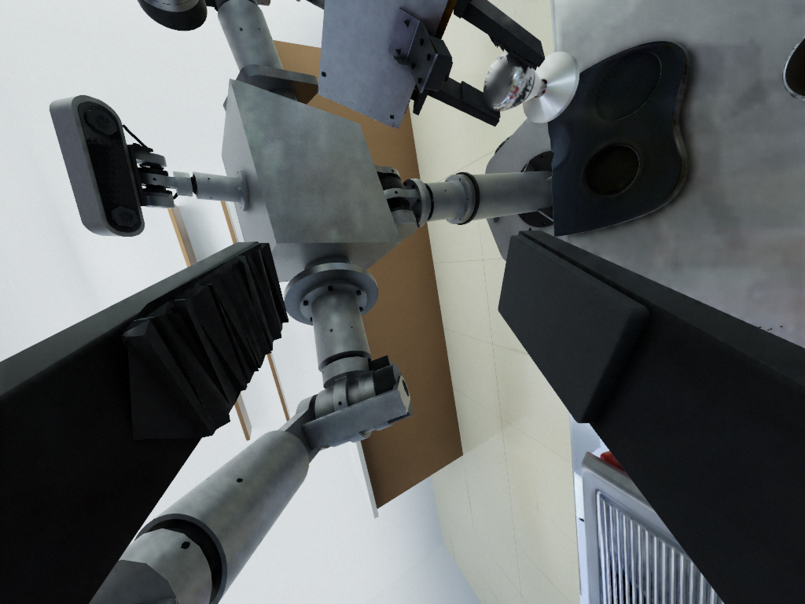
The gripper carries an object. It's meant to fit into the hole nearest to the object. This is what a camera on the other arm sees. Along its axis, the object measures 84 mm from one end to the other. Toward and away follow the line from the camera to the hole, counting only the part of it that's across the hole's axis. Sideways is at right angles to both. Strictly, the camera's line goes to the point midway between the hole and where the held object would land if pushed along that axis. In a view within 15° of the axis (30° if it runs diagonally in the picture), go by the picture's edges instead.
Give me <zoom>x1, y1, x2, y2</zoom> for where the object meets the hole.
<zoom>370, 0, 690, 320</zoom>
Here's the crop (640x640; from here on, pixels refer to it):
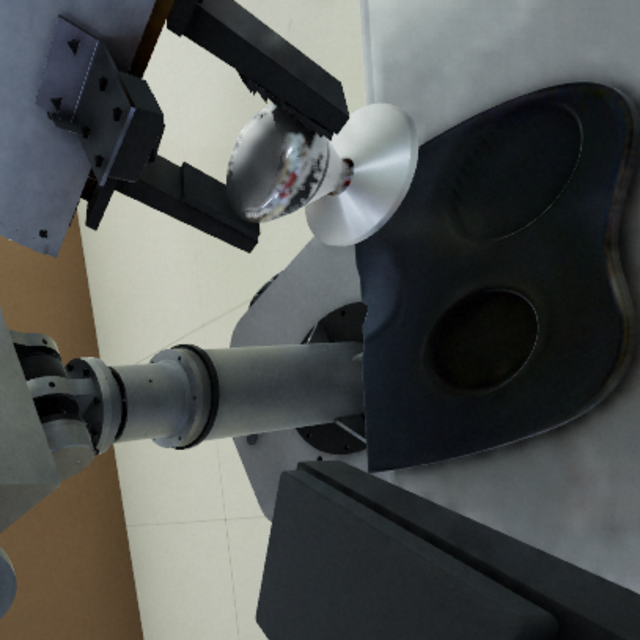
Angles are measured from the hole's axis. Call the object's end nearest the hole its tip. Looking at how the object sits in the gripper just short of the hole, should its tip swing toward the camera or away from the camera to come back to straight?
Its tip should swing 4° toward the camera.
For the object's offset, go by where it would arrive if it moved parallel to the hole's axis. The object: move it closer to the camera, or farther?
Closer
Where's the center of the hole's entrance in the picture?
(507, 175)
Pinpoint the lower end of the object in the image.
(359, 180)
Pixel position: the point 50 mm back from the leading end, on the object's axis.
(300, 171)
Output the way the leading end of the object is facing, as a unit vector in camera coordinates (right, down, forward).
[0.84, -0.29, 0.46]
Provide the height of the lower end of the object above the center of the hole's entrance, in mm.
118 mm
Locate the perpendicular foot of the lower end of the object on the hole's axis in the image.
(386, 152)
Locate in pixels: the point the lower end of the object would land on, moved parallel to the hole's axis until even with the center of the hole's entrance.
(479, 198)
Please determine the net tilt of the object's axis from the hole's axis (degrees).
4°
